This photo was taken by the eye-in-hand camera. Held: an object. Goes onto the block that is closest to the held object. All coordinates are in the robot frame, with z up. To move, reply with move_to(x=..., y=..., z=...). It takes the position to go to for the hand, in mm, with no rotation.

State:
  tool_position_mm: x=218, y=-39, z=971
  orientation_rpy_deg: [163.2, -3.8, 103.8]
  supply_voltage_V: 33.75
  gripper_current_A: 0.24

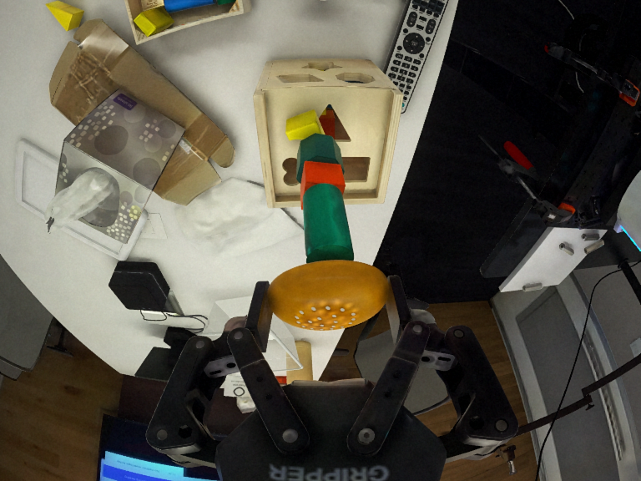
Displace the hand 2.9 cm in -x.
move_to(x=189, y=-39, z=971)

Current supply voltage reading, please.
33.75 V
